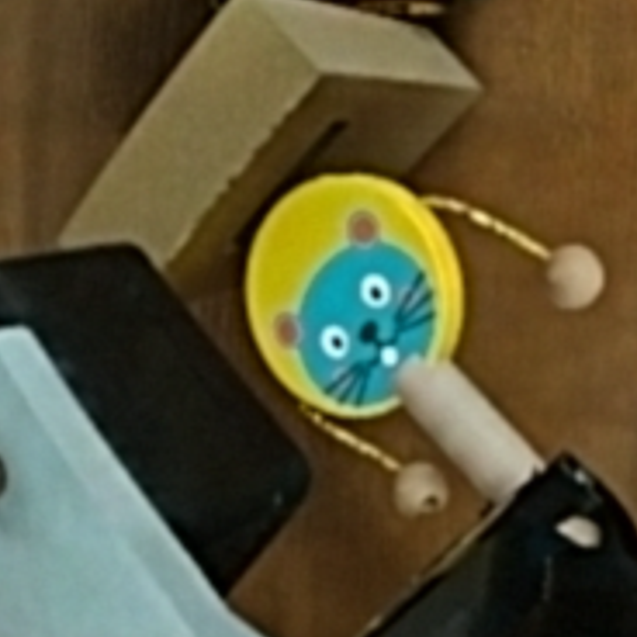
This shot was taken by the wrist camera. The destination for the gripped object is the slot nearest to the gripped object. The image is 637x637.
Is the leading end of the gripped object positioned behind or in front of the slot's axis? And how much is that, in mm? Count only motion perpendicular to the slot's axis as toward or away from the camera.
Unclear from this view: probably between 12.0 mm in front and 1.0 mm in front. I'd look again from closer, or from another side.
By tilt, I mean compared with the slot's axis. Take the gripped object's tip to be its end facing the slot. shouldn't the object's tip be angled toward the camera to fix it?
yes
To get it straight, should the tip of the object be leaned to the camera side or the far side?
Lean it 8° to the camera side.
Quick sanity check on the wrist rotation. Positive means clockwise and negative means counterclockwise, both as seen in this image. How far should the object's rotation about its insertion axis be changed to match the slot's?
3°
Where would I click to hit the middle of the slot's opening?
[283, 188]
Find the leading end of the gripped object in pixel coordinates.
[277, 215]
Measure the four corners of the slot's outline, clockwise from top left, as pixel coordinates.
[333, 120], [351, 120], [240, 250], [220, 254]
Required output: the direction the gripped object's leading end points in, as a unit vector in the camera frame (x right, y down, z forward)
[-0.68, -0.71, 0.16]
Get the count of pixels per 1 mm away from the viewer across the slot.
1.4
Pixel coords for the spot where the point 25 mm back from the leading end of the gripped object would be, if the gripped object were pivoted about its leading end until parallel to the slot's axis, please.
[348, 298]
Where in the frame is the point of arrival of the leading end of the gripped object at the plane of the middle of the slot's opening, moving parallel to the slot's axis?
[264, 200]
